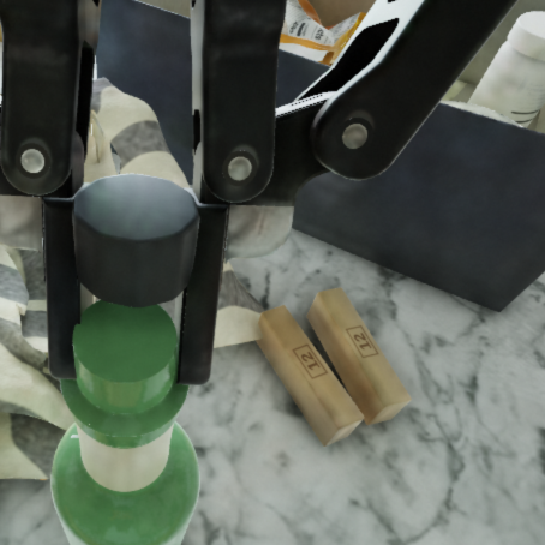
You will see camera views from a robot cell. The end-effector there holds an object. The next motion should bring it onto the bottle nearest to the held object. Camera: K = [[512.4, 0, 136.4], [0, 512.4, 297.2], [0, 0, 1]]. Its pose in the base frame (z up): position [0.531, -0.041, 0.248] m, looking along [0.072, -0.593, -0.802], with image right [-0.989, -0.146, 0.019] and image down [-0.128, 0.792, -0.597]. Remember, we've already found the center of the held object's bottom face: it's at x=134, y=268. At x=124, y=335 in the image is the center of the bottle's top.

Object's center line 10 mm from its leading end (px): x=136, y=226
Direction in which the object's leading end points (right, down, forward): [-0.04, 0.73, 0.68]
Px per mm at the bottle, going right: 5.2
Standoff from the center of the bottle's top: 0.0063 m
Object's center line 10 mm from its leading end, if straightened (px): x=134, y=232
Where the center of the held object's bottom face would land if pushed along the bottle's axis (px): x=133, y=288

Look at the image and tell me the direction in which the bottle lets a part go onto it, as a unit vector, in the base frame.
[0.00, 0.00, -1.00]

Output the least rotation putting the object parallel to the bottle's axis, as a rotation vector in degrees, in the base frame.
[-10, 0, 0]

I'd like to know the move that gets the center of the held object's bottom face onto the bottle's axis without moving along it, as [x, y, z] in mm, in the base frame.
[0.0, 11.4, 0.0]

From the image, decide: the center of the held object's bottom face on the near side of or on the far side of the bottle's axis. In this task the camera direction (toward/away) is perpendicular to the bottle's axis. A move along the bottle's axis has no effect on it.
Far side

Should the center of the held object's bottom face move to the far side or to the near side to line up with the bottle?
Near side

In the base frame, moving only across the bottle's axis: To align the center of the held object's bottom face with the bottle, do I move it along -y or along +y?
+y

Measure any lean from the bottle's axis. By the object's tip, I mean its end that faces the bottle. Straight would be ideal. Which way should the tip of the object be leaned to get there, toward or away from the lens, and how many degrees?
Away from the lens, 10.2°

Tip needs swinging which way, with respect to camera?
Away from the camera.
